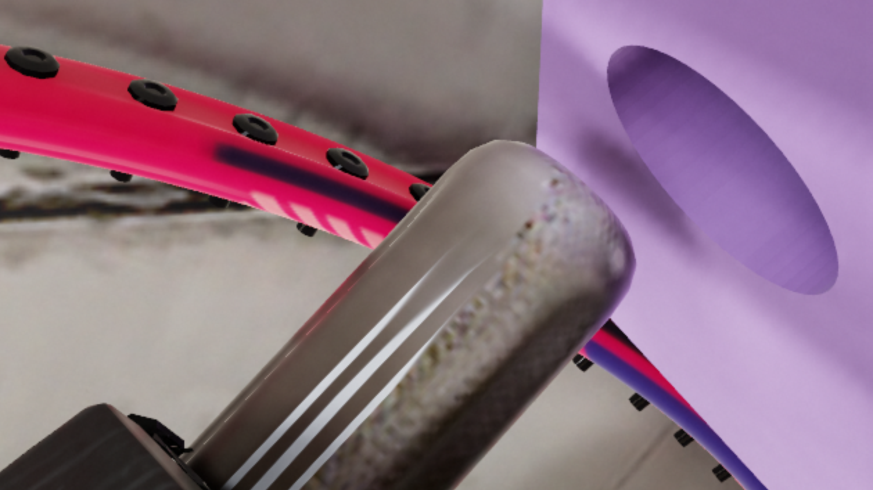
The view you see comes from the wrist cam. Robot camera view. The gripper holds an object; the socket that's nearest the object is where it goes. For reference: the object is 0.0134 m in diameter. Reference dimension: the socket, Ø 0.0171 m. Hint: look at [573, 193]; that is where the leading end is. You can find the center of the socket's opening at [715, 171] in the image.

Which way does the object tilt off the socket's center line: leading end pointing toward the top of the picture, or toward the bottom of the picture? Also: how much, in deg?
8° up

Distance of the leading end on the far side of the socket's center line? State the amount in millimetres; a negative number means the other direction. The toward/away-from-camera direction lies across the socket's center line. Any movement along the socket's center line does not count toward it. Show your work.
Leading end at [573, 193], socket at [715, 171]
Gap along the axis ≈ 4.3 mm
Pushed straight in, it lands at [625, 151]
Its miss has a component of 54.4 px further from the camera
Scale that way ≈ 5.71 px/mm
Offset = 54.4 / 5.71 = 9.5 mm
=> 9.5
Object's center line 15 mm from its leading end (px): [409, 371]
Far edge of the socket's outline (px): [673, 200]
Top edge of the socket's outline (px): [612, 54]
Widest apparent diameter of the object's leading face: 198 px
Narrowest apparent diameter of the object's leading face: 48 px
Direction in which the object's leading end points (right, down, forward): [0.68, -0.72, 0.11]
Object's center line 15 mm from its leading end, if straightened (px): [385, 345]
